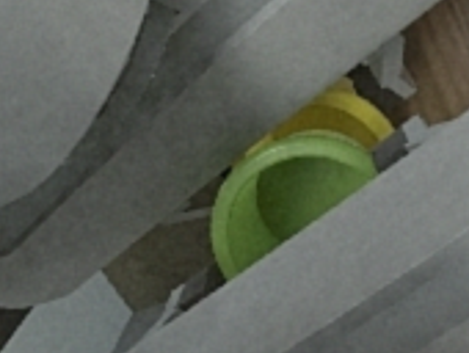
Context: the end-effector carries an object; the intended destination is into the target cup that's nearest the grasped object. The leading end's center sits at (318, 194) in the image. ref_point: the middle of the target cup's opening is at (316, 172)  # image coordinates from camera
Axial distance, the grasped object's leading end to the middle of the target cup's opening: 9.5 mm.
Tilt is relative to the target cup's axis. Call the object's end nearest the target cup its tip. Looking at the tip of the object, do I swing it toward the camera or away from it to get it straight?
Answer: Toward
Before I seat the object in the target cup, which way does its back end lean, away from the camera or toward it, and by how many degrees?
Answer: Toward the camera, by 11 degrees.
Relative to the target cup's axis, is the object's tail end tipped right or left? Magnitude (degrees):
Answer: right, 1°
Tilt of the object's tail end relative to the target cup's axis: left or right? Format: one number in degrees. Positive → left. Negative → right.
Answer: -1
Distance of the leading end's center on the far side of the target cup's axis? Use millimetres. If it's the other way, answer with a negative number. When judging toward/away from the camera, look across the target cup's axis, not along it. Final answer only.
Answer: 2
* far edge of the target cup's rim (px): (301, 231)
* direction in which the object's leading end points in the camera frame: [0.08, -0.25, 0.97]
